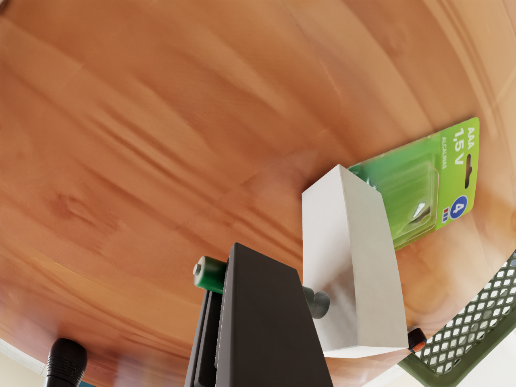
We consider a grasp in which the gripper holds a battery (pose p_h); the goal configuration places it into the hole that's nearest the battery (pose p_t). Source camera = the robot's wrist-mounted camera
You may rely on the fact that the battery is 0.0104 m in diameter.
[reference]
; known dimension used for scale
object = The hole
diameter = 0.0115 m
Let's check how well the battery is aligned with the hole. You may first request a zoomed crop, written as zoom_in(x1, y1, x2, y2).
zoom_in(270, 260, 370, 360)
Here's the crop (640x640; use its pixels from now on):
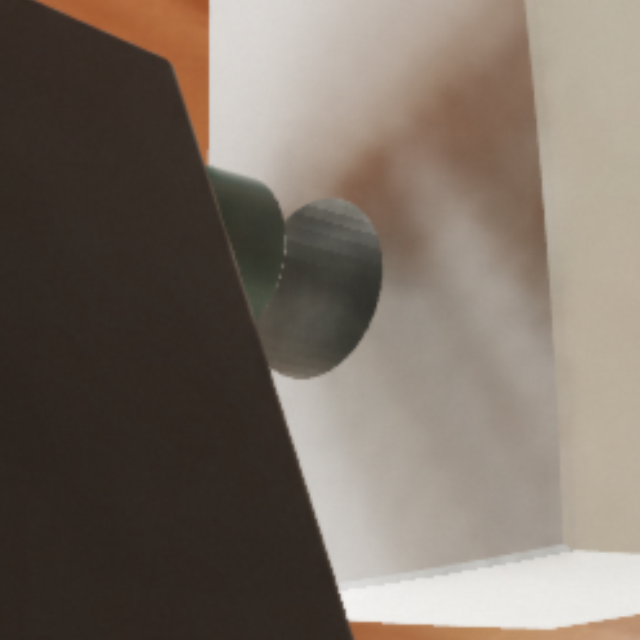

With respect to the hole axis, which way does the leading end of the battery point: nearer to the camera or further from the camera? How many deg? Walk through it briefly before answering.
If it were straight, the battery would be seen about 50° from end-on
It's seen about 52° from end-on
Its back end leans 52 - 50 = 2° further from the camera, so its leading end points nearer to the camera
Answer: Nearer, 2°

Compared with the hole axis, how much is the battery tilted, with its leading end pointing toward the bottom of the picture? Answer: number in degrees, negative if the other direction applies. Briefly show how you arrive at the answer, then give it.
Leading end at x=232, y=261
10 mm back along its center line: x=98, y=228
If it were straight, that would be at x=101, y=225
The difference has a component of 3.4 px toward the bottom of the picture
At about 17.46 px/mm, that's 3.4 / 17.46 = 0.2 mm
Its back end leans asin(0.2 / 10) = 1° that way, so its leading end points toward the top of the picture
Answer: -1

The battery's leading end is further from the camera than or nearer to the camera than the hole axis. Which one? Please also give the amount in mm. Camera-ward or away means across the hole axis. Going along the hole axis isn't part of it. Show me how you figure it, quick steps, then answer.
Leading end at x=232, y=261, hole at x=313, y=288
Gap along the axis ≈ 6.2 mm
Pushed straight in, it lands at x=306, y=279
Its miss has a component of 8.9 px further from the camera
Scale that way ≈ 10.87 px/mm
Offset = 8.9 / 10.87 = 0.8 mm
Answer: Further, 0.8 mm

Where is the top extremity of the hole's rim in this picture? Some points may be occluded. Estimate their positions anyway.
x=338, y=198

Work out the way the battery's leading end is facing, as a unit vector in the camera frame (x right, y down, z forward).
[0.85, 0.39, 0.35]

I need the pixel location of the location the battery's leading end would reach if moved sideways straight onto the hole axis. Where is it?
x=239, y=269
